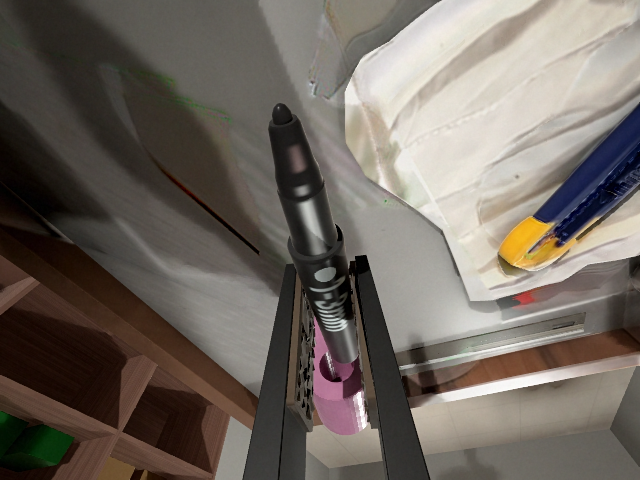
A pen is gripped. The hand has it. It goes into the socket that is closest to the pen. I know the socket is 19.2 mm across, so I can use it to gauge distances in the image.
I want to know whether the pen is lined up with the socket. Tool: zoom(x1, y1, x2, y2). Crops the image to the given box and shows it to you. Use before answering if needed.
zoom(270, 230, 440, 400)
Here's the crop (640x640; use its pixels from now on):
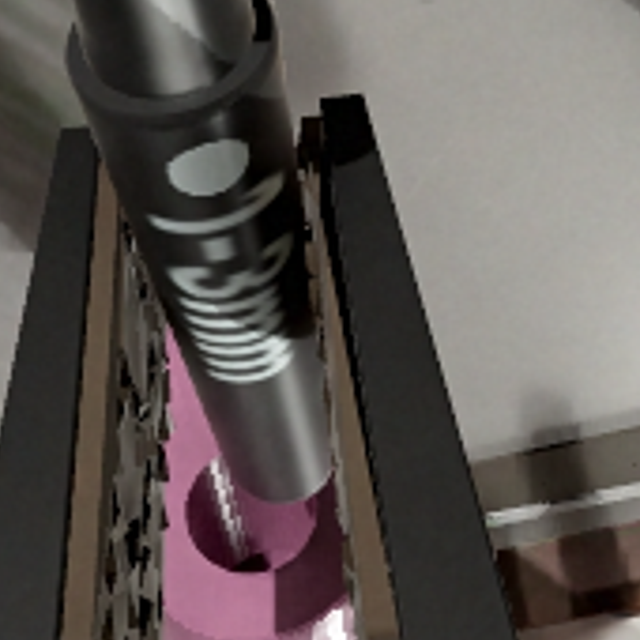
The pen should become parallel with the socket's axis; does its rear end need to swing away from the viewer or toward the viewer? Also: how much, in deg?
14 degrees away
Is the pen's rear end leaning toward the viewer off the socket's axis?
Yes
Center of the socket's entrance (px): (250, 506)
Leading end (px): (280, 448)
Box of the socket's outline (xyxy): [185, 447, 316, 573]
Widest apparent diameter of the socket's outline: 133 px
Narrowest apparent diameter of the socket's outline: 125 px
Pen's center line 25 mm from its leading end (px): (261, 376)
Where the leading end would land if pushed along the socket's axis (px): (290, 500)
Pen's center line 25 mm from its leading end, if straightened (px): (258, 330)
